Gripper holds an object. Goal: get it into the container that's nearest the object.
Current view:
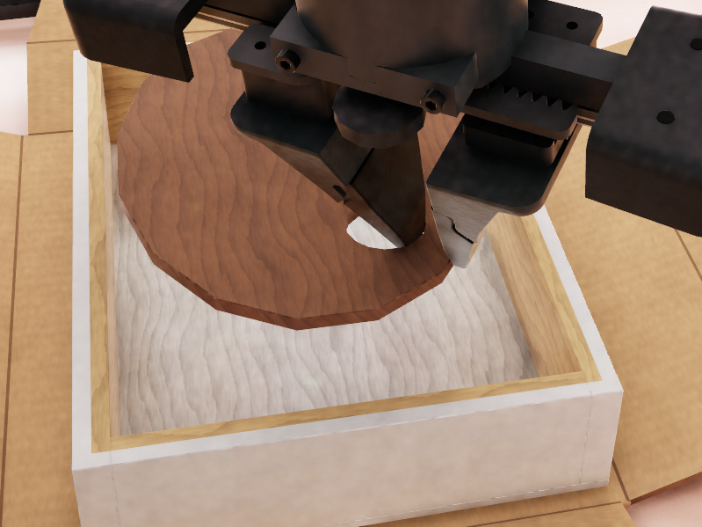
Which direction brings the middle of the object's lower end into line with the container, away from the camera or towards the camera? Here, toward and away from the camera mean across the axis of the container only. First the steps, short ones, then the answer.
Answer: Lower end at (301,157), container at (312,197)
Gap along the axis ≈ 20.8 mm
Pushed straight in, it lands at (301,207)
Its miss has a component of 9.6 px towards the camera
Scale that way ≈ 1.87 px/mm
Offset = 9.6 / 1.87 = 5.1 mm
So: away
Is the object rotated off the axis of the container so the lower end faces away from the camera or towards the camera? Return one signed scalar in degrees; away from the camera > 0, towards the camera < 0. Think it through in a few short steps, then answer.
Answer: If it were straight, the object would be seen about 53° from end-on
It's seen about 54° from end-on
Its rear end leans 54 - 53 = 1° away from the camera, so its lower end points towards the camera
So: -1
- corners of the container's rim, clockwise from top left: (99,61), (448,36), (583,371), (109,438)
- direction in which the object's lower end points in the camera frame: [-0.08, 0.83, 0.55]
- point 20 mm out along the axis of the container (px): (311,150)
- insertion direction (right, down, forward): [-0.08, 0.82, 0.56]
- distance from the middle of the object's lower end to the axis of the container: 6.2 mm
